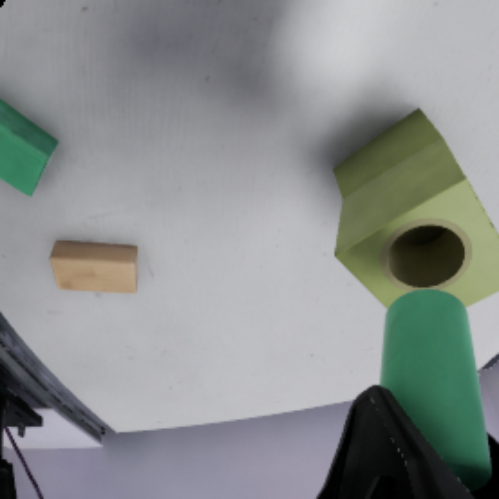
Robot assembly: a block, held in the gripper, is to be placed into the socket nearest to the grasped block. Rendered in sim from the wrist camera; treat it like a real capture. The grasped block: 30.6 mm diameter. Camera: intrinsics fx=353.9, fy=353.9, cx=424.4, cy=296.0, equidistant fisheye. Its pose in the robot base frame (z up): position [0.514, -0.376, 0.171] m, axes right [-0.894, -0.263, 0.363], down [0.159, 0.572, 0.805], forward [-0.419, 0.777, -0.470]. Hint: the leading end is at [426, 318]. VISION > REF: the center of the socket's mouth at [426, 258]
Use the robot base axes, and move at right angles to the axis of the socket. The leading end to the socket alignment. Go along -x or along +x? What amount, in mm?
-x, 3.1 mm
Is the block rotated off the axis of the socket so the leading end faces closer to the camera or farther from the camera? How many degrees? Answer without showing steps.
Farther, 4°
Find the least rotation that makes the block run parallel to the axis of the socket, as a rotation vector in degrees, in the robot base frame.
[-2, -6, -1]
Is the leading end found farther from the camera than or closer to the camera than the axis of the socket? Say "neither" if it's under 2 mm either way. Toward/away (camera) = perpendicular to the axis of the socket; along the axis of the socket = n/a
Farther
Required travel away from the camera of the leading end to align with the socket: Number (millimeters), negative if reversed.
-3.4
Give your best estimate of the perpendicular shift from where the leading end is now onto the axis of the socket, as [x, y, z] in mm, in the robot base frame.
[-3.1, -4.7, -0.1]
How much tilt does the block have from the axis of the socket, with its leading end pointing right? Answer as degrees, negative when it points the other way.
5
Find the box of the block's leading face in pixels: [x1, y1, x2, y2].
[385, 286, 467, 346]
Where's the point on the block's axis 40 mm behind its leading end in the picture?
[430, 413]
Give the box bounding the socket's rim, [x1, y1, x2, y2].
[387, 225, 464, 287]
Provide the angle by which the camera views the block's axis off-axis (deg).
44°
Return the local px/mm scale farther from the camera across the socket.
1.9
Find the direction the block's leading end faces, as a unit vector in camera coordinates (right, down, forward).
[-0.02, -0.64, 0.77]
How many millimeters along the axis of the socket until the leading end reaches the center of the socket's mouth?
31.4 mm
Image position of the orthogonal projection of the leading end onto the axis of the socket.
[437, 310]
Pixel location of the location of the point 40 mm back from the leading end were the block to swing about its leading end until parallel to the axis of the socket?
[443, 416]
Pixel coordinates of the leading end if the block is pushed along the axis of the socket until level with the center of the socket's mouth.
[417, 266]
